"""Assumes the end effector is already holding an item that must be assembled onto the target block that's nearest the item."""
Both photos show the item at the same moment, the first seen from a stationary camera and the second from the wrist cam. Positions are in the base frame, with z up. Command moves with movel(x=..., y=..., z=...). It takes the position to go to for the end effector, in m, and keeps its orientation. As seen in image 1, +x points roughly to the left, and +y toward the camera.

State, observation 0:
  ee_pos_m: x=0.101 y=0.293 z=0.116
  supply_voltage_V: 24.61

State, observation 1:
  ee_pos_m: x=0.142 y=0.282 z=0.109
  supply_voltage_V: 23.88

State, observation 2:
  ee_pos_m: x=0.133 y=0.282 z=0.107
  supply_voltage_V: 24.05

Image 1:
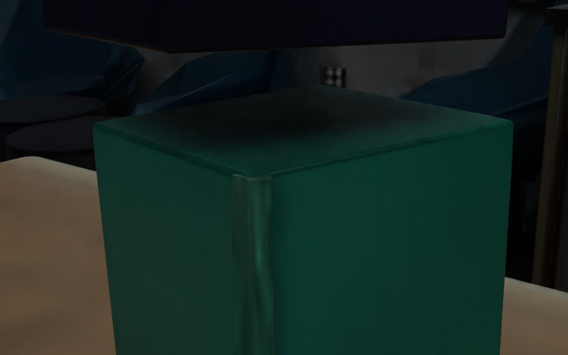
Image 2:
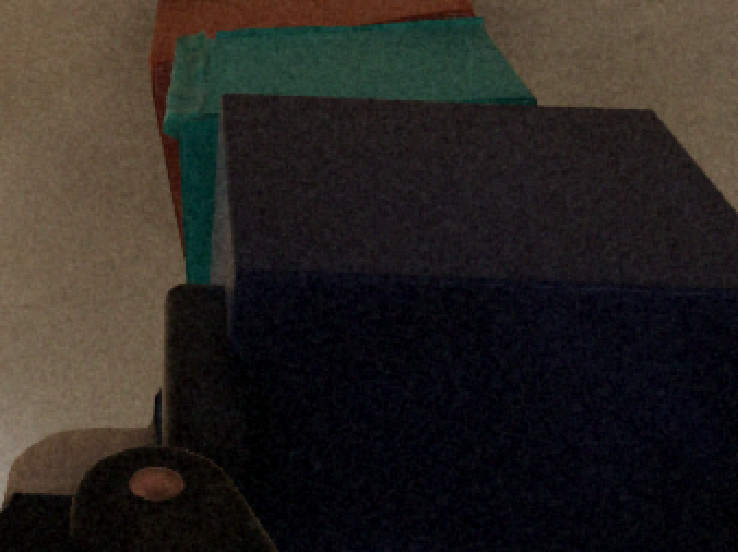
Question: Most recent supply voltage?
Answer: 24.05 V
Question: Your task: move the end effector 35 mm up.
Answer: movel(x=0.133, y=0.282, z=0.142)
